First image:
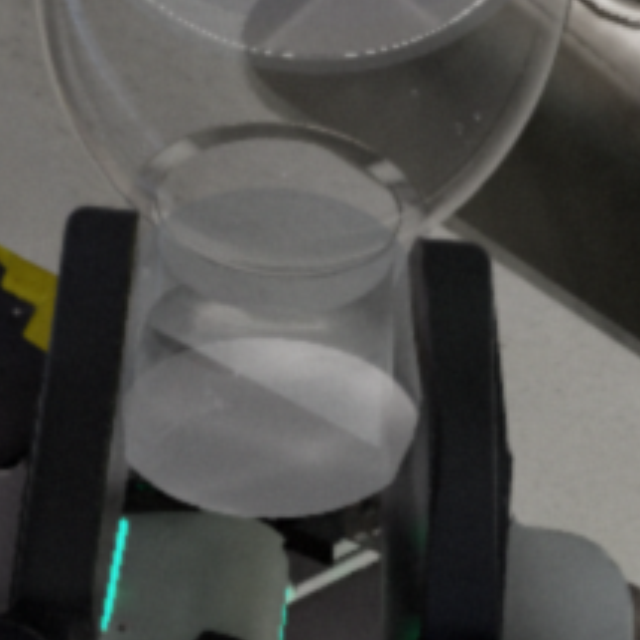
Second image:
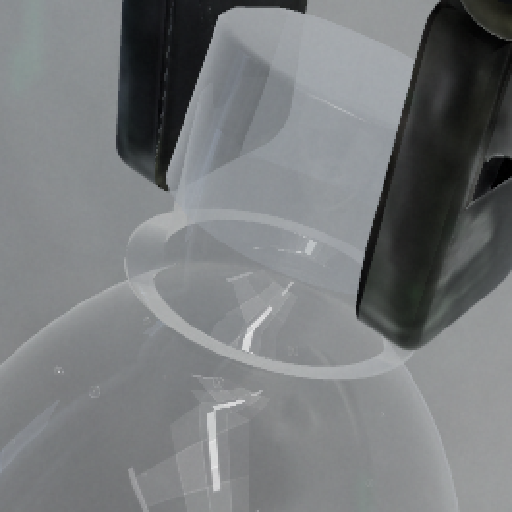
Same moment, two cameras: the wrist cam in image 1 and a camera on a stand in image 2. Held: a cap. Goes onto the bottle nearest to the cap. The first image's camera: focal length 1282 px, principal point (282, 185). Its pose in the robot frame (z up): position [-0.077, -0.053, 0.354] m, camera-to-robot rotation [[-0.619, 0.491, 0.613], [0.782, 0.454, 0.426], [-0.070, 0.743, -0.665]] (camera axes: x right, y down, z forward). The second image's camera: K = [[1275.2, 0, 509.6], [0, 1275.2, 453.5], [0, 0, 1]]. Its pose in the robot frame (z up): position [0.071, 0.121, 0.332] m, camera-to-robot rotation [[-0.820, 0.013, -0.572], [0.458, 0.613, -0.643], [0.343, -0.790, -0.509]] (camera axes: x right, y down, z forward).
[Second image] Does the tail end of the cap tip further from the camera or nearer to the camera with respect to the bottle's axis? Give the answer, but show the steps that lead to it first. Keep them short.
Leading end at (302, 222)
10 mm back along its center line: (335, 138)
If it were straight, that would be at (327, 137)
The difference has a component of 1.6 px further from the camera
At about 3.4 px/mm, that's 1.6 / 3.4 = 0.5 mm
Its tail end leans asin(0.5 / 10) = 3° that way, so its leading end points nearer to the camera
Answer: Further
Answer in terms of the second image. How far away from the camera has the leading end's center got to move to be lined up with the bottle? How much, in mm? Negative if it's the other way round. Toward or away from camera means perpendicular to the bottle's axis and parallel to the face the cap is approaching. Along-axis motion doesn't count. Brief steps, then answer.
The second image: leading end at (302, 222), bottle at (281, 278)
The first image: leading end at (271, 291), bottle at (274, 243)
Let g be the gap along the axis, d the offset away from the second image's camera, and s the offset to the right in the second image
s ≈ 0.4 mm
In the second image it looks 6.5 mm out along the axis: 0.89 g + 0.45 d = 6.5
In the first image it looks 4.9 mm out along the axis: 0.78 g - 0.56 d - 0.29 s = 4.9
Solving: g = 6.9 mm, d = 0.7 mm
Answer: -0.7
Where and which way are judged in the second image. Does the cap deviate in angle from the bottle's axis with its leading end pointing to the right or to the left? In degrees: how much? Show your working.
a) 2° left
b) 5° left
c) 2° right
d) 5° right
Leading end at (302, 222)
10 mm back along its center line: (335, 138)
If it were straight, that would be at (327, 137)
The difference has a component of 8.1 px to the right
At about 9.81 px/mm, that's 8.1 / 9.81 = 0.8 mm
Its tail end leans asin(0.8 / 10) = 5° that way, so its leading end points to the left
Answer: b
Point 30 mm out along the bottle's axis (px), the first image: (250, 498)
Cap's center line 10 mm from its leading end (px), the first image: (269, 368)
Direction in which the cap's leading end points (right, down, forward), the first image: [0.01, -0.69, 0.72]
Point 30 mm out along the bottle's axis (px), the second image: (358, 15)
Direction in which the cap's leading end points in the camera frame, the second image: [-0.42, 0.79, 0.45]
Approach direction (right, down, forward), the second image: [-0.34, 0.79, 0.51]
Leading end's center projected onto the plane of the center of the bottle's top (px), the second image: (286, 277)
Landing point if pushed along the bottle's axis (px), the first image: (276, 239)
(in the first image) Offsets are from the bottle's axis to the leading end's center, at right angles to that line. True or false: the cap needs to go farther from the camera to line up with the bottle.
True
